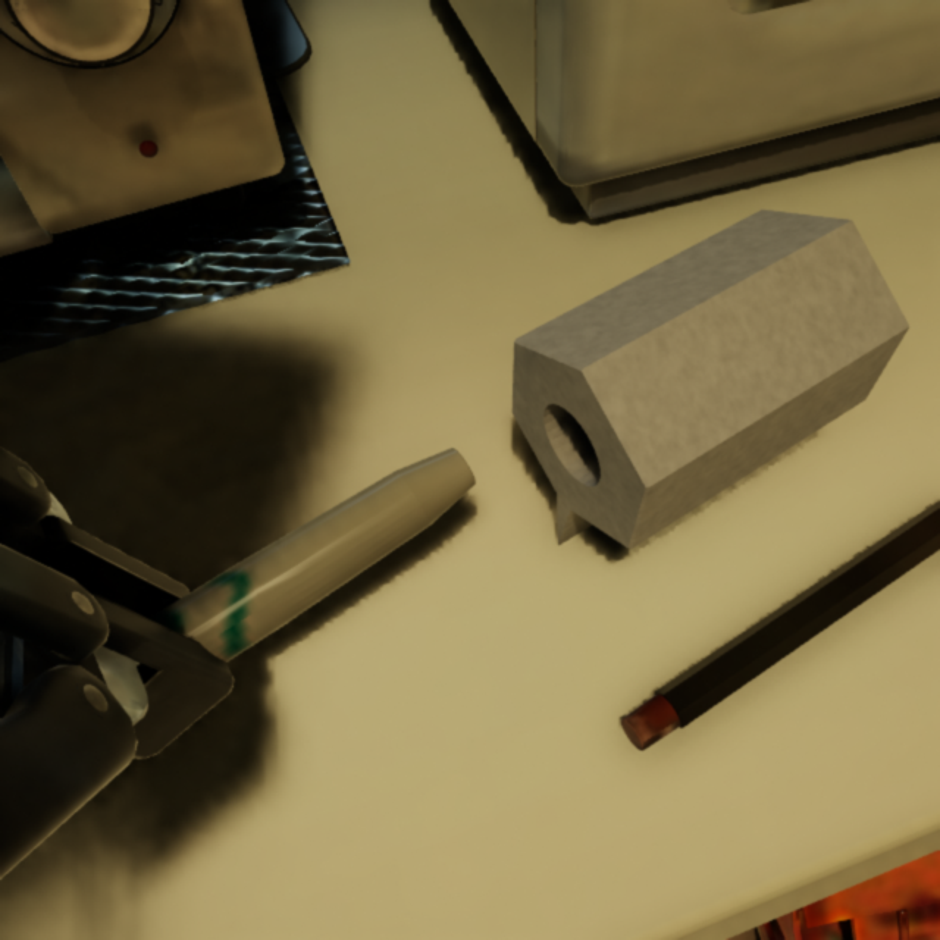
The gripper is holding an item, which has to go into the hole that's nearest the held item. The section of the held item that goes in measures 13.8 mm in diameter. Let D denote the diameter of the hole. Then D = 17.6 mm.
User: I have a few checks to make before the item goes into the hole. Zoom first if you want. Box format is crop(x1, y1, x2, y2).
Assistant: crop(190, 190, 720, 720)
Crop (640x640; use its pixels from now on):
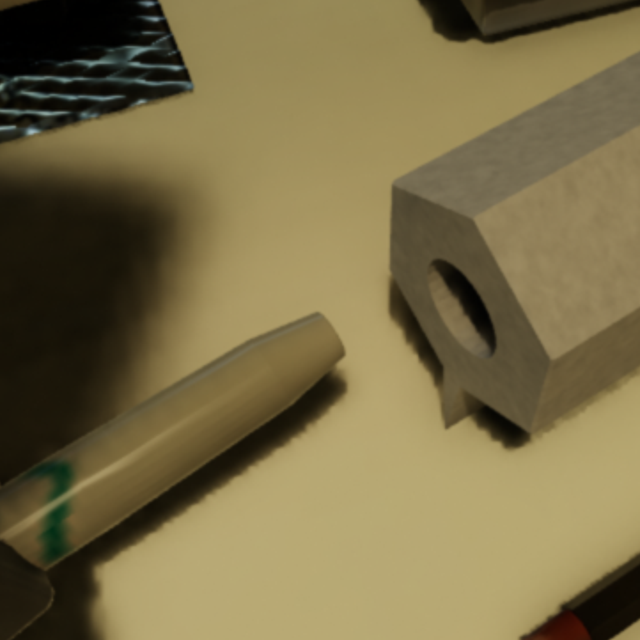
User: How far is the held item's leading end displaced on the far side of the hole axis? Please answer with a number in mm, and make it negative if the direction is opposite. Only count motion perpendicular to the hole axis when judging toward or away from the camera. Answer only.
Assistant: 9
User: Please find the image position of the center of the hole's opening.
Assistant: [460, 309]
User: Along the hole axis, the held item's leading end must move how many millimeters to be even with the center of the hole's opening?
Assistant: 18 mm
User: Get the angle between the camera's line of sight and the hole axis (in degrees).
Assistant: 67
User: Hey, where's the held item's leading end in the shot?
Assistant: [331, 333]
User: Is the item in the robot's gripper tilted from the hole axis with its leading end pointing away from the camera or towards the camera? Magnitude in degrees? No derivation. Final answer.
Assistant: 5° towards
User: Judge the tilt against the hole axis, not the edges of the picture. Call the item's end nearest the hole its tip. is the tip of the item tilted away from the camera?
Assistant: no
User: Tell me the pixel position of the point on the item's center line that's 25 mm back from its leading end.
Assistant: [198, 417]
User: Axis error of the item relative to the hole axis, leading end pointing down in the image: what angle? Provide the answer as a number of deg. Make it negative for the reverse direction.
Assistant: -3
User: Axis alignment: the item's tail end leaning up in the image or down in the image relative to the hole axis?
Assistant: down
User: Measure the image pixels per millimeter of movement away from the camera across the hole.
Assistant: 2.5
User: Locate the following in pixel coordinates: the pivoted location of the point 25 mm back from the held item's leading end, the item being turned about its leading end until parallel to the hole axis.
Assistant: [195, 410]
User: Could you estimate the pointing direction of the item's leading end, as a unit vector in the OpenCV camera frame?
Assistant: [0.83, -0.53, 0.19]
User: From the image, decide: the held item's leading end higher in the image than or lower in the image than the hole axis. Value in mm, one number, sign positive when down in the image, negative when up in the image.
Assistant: -7
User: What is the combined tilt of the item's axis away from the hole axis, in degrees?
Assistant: 6
